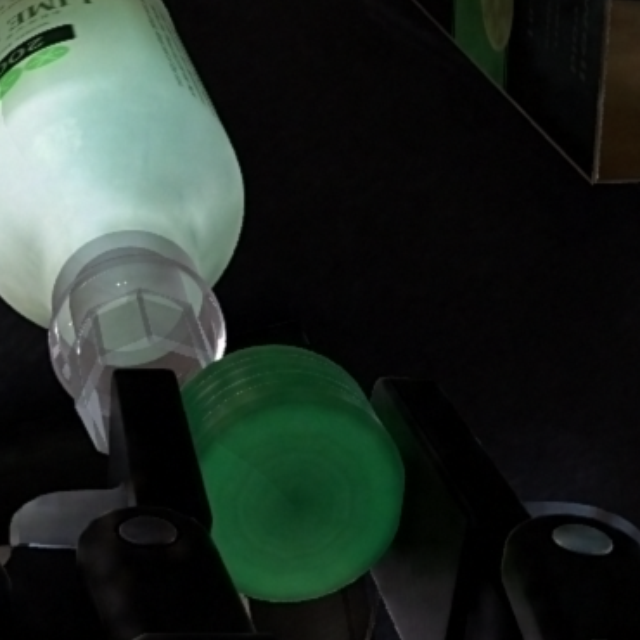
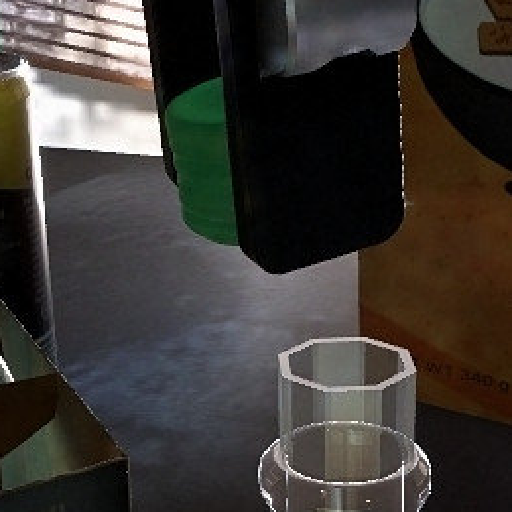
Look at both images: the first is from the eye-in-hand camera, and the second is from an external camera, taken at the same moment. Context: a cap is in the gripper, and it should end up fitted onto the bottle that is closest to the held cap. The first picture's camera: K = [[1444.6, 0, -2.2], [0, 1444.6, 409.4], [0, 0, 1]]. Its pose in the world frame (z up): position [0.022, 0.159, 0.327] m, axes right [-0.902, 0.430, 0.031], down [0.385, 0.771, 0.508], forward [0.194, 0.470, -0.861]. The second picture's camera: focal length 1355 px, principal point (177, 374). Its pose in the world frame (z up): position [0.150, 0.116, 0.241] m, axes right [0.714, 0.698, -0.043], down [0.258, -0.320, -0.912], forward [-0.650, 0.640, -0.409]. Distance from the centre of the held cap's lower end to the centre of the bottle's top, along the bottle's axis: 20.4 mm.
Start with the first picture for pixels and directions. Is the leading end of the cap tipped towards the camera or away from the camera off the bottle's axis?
away
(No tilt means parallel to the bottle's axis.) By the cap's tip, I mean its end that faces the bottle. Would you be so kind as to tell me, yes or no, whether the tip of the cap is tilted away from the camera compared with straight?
Yes
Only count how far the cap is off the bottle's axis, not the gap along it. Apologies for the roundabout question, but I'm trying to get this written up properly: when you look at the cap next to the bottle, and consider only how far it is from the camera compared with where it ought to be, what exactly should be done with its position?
Move it farther from the camera
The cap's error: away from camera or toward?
Toward the camera.
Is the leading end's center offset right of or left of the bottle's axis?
right
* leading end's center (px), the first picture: (264, 441)
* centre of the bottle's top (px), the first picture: (152, 402)
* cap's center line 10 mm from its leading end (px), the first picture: (279, 474)
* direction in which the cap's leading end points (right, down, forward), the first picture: [0.00, -0.35, 0.93]
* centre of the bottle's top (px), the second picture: (345, 362)
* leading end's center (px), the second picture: (273, 212)
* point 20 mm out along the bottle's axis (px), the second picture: (346, 229)
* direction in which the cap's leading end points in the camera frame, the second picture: [0.19, 0.86, 0.48]
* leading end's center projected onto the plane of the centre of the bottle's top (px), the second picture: (275, 344)
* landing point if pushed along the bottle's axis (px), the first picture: (234, 359)
